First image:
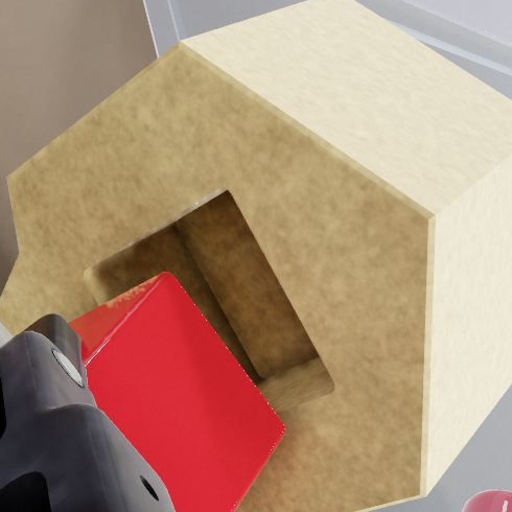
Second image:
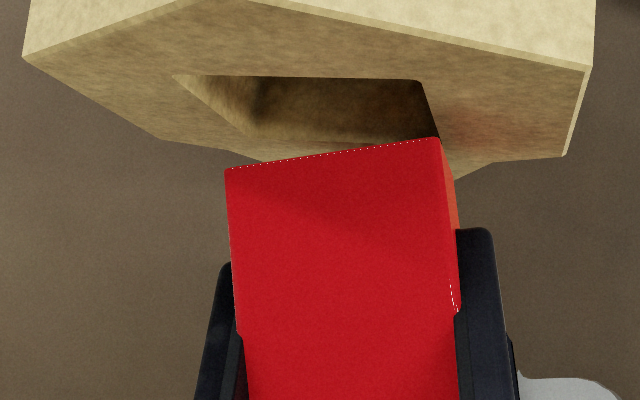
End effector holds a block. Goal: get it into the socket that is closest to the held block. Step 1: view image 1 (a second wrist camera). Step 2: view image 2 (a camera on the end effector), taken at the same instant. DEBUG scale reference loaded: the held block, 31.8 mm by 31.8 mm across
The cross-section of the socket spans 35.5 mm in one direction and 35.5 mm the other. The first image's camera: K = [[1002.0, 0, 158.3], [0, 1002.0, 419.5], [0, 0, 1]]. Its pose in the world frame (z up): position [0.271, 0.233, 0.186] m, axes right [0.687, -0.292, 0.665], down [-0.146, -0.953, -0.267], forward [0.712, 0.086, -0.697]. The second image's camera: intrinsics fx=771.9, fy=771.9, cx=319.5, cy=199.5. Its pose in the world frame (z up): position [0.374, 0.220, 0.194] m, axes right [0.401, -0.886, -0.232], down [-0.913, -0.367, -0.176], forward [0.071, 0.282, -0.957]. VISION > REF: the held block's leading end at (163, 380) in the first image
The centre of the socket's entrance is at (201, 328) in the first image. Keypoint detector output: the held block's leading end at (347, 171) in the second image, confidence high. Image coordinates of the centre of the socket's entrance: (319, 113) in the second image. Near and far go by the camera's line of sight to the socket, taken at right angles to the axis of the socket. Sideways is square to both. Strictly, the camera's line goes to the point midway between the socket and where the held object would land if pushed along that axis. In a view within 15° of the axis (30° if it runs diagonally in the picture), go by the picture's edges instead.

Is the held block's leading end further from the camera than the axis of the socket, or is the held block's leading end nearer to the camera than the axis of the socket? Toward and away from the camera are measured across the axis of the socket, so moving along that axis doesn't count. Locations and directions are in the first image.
Further
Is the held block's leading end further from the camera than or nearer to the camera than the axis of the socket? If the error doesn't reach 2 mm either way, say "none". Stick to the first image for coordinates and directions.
Further
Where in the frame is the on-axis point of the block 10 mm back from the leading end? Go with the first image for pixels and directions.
(132, 417)
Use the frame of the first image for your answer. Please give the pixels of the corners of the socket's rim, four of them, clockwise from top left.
(80, 273), (226, 184), (338, 390), (181, 448)
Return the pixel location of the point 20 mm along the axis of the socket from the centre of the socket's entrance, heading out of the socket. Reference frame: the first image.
(130, 378)
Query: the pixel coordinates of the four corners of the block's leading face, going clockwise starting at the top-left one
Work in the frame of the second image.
(220, 168), (438, 134), (452, 174), (280, 198)
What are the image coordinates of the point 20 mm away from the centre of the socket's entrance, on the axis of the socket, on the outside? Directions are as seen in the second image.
(306, 240)
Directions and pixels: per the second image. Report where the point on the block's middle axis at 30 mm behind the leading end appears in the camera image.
(368, 360)
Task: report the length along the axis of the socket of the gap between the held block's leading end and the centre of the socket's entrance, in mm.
7.7 mm
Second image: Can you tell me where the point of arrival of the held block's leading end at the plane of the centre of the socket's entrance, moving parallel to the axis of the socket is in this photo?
(352, 125)
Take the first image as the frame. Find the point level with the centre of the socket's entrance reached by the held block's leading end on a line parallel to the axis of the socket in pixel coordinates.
(189, 361)
